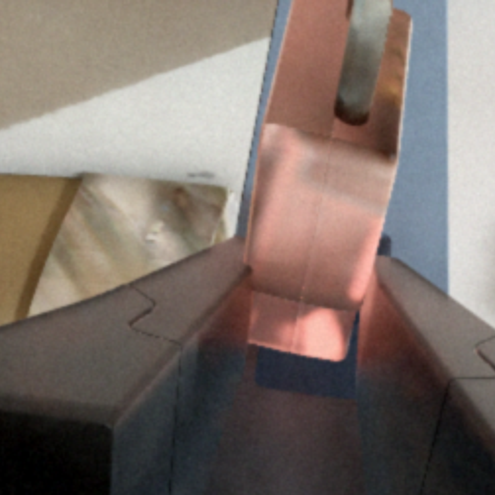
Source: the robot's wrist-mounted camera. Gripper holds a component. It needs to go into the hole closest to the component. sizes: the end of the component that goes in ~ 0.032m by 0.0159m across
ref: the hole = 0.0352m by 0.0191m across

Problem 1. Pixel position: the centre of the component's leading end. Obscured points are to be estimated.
(300, 303)
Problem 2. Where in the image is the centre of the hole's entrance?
(328, 304)
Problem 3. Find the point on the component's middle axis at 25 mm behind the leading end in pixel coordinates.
(326, 177)
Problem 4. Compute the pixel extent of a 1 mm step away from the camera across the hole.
4.8
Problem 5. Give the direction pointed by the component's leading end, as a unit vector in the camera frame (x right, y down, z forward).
[-0.17, 0.67, 0.72]
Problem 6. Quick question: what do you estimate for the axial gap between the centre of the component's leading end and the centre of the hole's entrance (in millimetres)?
5
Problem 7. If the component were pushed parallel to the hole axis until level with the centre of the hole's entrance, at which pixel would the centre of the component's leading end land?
(296, 323)
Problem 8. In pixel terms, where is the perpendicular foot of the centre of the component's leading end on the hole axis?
(332, 283)
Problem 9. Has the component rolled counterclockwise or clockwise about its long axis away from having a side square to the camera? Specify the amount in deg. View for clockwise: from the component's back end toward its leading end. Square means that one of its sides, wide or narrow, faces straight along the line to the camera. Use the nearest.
1 deg counterclockwise
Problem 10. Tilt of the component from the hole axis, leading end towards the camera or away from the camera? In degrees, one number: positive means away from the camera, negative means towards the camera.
0
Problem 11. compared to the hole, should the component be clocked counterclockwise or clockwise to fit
counterclockwise
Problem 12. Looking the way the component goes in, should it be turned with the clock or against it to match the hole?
Against it
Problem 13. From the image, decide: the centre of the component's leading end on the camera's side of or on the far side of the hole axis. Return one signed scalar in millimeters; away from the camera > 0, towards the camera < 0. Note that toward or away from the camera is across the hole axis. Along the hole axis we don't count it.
-5
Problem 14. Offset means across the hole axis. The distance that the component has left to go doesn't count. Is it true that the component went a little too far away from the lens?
No
